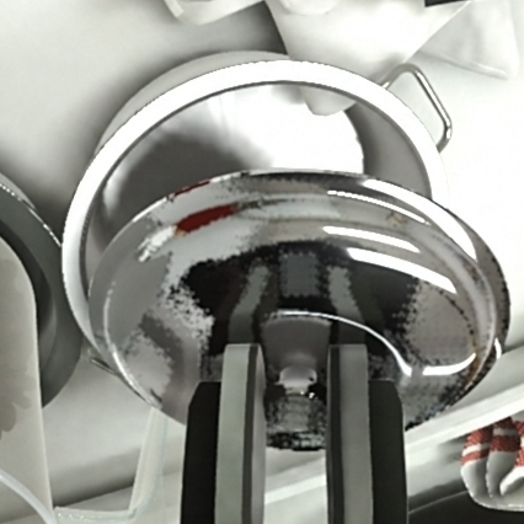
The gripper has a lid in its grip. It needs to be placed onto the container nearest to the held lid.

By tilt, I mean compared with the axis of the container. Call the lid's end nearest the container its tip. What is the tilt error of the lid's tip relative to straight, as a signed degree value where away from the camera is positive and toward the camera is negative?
-2°
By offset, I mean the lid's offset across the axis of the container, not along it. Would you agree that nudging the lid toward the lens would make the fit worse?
No
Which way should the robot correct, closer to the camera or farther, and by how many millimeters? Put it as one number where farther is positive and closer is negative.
-9 mm
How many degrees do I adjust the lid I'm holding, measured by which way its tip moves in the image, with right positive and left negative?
-20°
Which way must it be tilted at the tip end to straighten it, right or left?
left
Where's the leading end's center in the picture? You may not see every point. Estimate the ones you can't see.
(298, 344)
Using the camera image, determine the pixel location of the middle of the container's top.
(269, 262)
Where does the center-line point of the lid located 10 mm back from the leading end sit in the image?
(298, 380)
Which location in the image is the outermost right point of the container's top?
(448, 183)
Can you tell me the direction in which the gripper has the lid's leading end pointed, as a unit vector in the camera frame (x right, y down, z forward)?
[0.03, -0.76, 0.65]
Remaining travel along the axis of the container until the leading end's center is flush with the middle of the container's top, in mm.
21 mm
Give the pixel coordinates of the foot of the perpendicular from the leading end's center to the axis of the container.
(294, 316)
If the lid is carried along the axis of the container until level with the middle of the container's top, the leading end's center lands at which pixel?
(274, 290)
